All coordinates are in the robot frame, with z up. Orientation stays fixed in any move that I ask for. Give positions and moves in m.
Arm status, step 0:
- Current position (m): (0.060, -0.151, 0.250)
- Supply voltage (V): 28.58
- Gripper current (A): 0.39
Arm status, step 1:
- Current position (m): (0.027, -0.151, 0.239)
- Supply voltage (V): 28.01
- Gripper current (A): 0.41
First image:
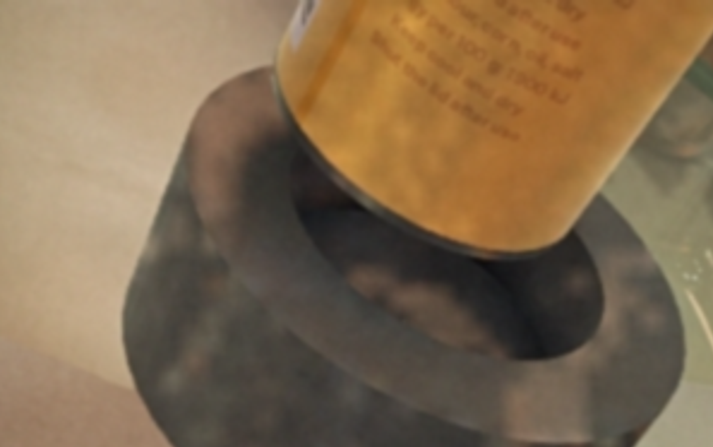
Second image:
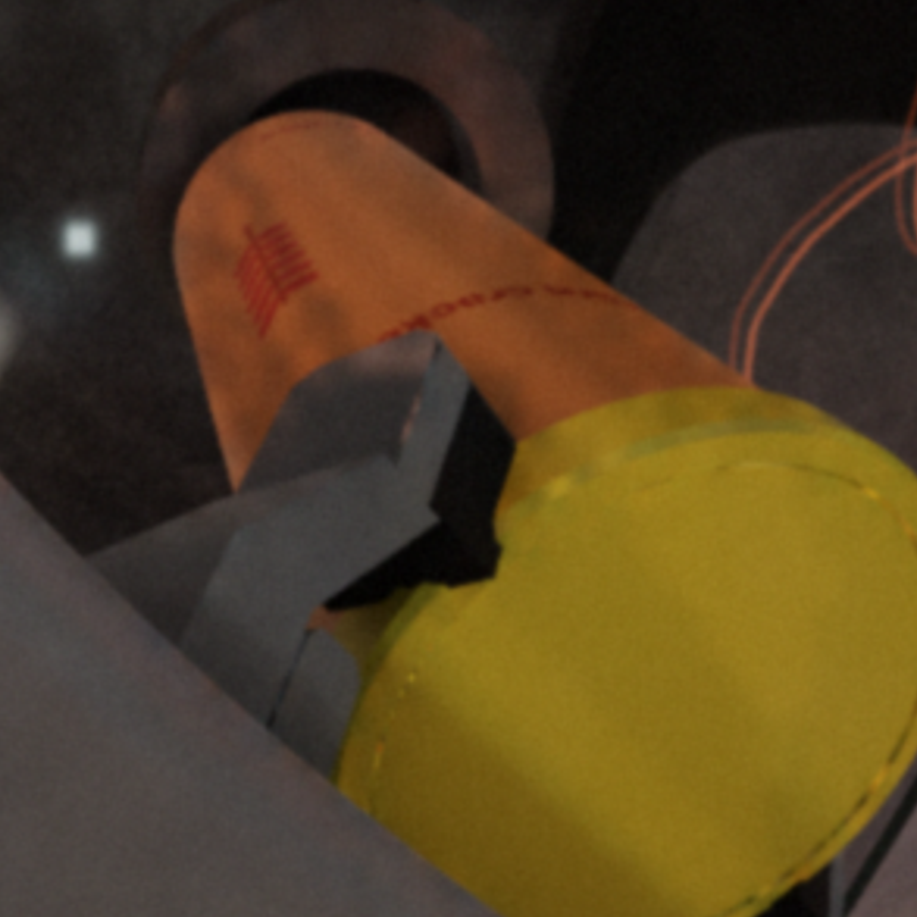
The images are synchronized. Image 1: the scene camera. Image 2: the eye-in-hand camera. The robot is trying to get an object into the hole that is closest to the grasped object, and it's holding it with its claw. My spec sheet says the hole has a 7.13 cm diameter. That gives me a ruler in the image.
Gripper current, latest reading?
0.41 A
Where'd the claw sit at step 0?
(0.060, -0.151, 0.250)
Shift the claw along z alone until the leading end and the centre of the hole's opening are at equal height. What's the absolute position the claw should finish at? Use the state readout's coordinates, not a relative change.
(0.027, -0.151, 0.226)
